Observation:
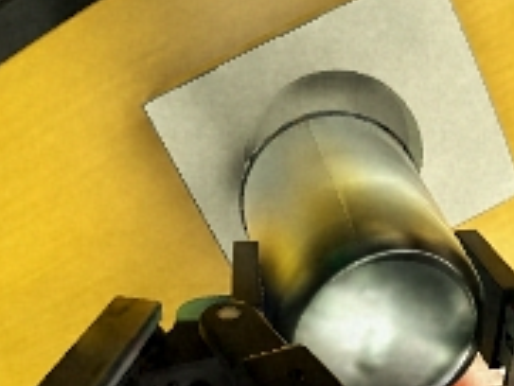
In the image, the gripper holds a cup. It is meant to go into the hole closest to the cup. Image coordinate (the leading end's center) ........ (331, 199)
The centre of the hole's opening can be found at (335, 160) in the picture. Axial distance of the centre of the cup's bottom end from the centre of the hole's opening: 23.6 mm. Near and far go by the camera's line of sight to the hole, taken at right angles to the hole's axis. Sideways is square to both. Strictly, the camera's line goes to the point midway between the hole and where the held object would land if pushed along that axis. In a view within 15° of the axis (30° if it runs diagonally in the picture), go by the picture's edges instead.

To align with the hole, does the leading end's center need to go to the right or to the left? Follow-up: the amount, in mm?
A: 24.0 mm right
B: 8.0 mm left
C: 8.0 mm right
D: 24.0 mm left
C
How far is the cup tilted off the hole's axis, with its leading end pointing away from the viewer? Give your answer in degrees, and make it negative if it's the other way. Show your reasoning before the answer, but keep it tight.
If it were straight, the cup would be seen about 20° from end-on
It's seen about 22° from end-on
Its rear end leans 22 - 20 = 2° away from the viewer, so its leading end points toward the viewer
Final answer: -2
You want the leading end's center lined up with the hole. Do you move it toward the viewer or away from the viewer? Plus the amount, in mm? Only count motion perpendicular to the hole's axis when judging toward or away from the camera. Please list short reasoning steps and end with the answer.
Leading end at (331, 199), hole at (335, 160)
Gap along the axis ≈ 23.6 mm
Pushed straight in, it lands at (322, 180)
Its miss has a component of 12.2 px away from the viewer
Scale that way ≈ 2.46 px/mm
Offset = 12.2 / 2.46 = 5.0 mm
Final answer: 5.0 mm toward
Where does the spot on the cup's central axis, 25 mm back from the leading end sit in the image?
(342, 226)
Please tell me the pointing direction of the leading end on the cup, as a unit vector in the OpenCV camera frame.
[0.00, -0.29, 0.96]
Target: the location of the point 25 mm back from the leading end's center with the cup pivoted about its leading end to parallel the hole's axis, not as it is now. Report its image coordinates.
(342, 224)
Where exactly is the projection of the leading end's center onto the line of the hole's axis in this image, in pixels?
(345, 177)
